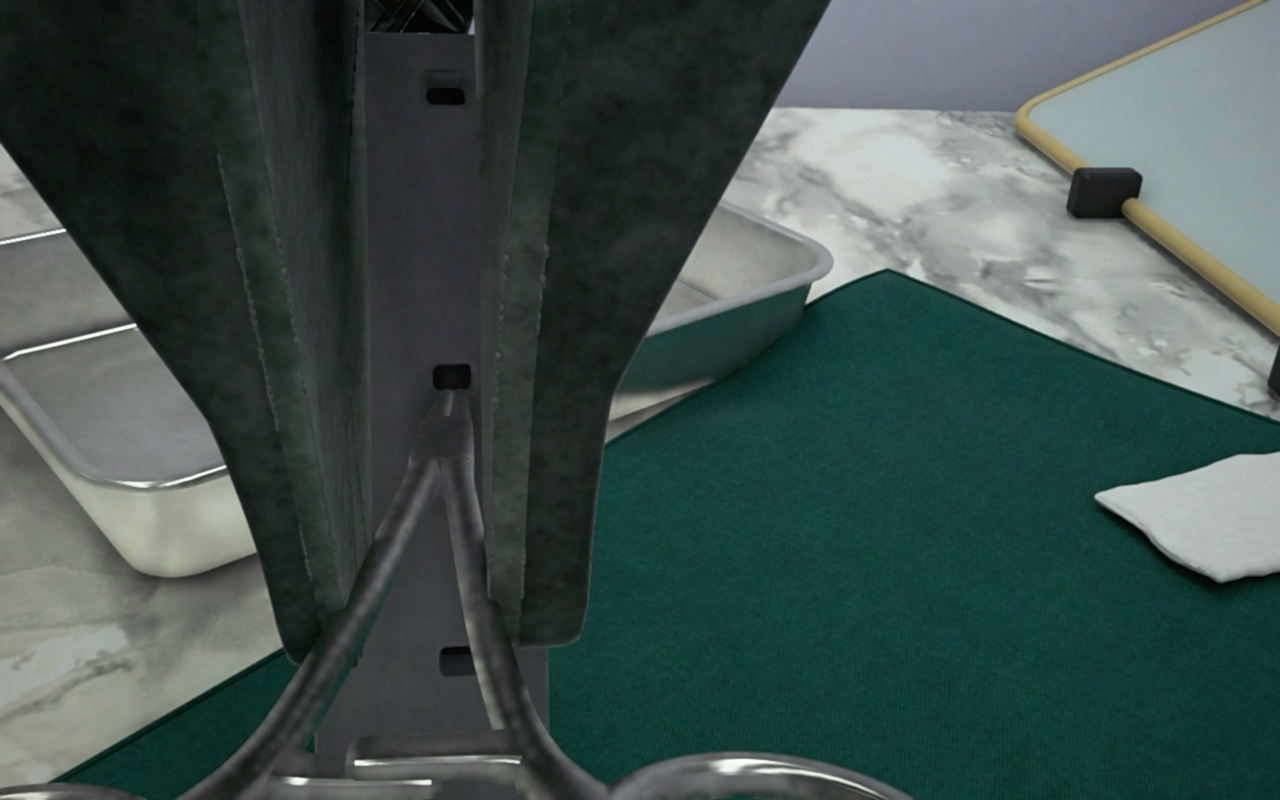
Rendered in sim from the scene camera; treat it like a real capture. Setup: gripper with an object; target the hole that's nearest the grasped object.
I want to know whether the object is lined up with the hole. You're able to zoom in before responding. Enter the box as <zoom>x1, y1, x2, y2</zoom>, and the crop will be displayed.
<zoom>380, 310, 520, 450</zoom>
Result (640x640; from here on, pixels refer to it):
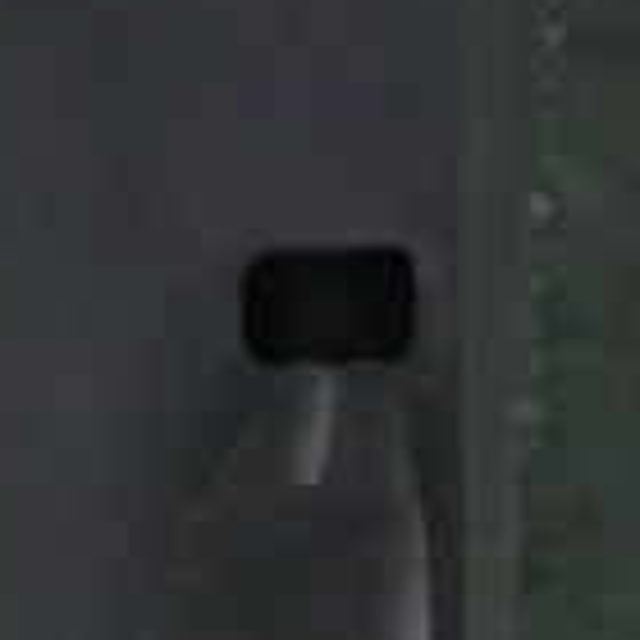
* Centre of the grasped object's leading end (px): [335, 392]
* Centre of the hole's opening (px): [333, 316]
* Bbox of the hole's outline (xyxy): [237, 244, 427, 388]
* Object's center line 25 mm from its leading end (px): [296, 616]
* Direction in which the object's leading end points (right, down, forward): [-0.10, -0.24, 0.97]
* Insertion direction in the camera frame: [-0.16, -0.06, 0.99]
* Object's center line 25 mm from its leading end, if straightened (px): [348, 450]
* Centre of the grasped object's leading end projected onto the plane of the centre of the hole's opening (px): [334, 386]
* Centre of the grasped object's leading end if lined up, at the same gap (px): [334, 321]

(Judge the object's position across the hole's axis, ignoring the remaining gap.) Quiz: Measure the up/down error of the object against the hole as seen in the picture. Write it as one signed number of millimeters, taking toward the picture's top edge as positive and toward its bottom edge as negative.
-2 mm

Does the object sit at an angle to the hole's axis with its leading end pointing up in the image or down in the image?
Up

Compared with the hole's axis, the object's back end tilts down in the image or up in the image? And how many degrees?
Down, 10 degrees

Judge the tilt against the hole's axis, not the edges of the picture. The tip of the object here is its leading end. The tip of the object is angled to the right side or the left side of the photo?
It is angled to the right side.
